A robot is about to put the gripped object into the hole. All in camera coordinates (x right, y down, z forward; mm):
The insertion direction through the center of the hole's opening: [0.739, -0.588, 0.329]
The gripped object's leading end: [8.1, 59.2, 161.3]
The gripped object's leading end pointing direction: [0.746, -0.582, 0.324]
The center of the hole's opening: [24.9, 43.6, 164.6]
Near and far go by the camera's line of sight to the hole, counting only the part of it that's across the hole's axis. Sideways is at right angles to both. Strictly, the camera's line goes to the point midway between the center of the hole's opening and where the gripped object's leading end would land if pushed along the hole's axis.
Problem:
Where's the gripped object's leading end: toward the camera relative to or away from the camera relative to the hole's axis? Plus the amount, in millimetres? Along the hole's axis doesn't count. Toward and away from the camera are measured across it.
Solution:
Away, 4.7 mm

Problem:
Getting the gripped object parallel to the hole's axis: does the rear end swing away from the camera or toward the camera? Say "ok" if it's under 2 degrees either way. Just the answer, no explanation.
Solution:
ok

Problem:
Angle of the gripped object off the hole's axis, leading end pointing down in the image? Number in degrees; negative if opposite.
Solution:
1

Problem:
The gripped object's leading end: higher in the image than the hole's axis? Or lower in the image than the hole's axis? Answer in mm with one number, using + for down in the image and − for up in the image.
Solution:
0.4
